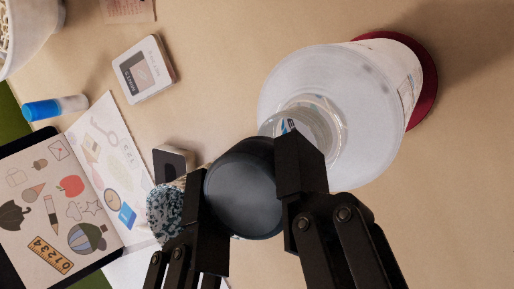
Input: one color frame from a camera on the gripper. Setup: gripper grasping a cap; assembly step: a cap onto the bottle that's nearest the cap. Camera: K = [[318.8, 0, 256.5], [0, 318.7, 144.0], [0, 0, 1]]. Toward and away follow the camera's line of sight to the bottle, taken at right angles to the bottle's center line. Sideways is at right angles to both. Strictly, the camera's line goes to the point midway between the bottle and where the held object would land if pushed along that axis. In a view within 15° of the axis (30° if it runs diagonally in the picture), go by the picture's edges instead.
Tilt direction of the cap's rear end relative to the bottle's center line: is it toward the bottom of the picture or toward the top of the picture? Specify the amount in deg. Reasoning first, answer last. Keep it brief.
Leading end at x=265, y=176
10 mm back along its center line: x=253, y=189
If it were straight, that would be at x=251, y=187
The difference has a component of 2.5 px toward the bottom of the picture
At about 3.06 px/mm, that's 2.5 / 3.06 = 0.8 mm
Its rear end leans asin(0.8 / 10) = 5° that way, so its leading end points toward the top of the picture
So: down, 5°

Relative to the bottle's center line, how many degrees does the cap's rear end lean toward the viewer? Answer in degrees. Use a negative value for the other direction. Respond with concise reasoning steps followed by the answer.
If it were straight, the cap would be seen about 36° from end-on
It's seen about 34° from end-on
Its rear end leans 36 - 34 = 2° toward the viewer, so its leading end points away from the viewer
So: 2

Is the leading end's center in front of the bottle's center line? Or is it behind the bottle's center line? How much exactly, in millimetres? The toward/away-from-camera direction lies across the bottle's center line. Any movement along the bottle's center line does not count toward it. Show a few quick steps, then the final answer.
Leading end at x=265, y=176, bottle at x=285, y=149
Gap along the axis ≈ 5.1 mm
Pushed straight on, it lands at x=271, y=171
Its miss has a component of 25.2 px away from the viewer
Scale that way ≈ 2.35 px/mm
Offset = 25.2 / 2.35 = 10.7 mm
So: behind, 10.7 mm
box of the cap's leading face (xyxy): [227, 135, 307, 214]
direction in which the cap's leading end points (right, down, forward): [0.40, -0.33, 0.86]
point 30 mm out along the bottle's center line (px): x=241, y=182
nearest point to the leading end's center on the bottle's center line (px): x=279, y=153
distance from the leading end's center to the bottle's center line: 11.2 mm
